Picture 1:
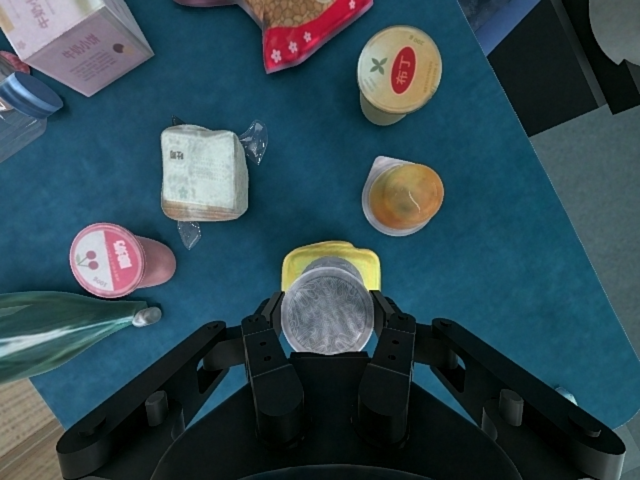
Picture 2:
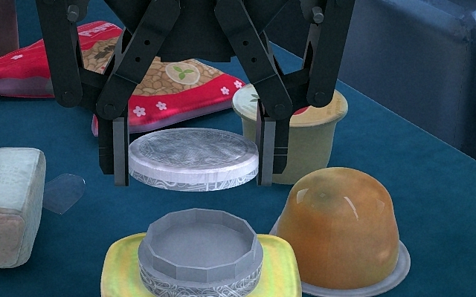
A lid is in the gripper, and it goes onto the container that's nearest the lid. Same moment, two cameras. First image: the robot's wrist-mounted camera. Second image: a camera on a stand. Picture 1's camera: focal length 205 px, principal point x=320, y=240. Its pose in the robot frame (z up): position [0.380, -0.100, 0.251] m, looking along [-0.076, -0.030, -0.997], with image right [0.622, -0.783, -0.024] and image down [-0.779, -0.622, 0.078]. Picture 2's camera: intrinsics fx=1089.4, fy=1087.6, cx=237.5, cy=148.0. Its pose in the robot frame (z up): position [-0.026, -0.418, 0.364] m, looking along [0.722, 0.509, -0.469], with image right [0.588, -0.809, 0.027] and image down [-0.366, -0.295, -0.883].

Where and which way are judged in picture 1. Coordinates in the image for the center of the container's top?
x=331, y=292

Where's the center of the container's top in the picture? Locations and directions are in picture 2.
x=200, y=237

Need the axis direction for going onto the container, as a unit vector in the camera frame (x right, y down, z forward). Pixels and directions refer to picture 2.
[-0.03, 0.88, 0.47]

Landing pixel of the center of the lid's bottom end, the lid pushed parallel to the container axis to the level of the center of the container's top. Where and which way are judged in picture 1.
x=326, y=292

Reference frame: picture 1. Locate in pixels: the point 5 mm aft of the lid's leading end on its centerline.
x=327, y=313

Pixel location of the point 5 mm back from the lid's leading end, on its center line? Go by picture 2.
x=193, y=157

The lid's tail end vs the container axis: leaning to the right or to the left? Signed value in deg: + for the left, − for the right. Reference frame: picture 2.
0.0

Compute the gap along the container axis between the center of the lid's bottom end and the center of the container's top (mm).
39.5 mm

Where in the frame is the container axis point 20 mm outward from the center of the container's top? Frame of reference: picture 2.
x=201, y=202

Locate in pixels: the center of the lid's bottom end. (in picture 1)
x=327, y=311

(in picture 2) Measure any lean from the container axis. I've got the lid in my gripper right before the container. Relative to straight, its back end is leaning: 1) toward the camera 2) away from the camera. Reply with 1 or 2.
2

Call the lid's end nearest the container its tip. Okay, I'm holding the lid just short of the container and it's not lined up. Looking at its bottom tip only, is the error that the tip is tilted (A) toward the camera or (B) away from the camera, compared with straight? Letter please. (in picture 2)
A

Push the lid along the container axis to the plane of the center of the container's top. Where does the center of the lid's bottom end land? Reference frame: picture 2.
x=192, y=237

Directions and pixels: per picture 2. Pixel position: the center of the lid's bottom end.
x=193, y=167
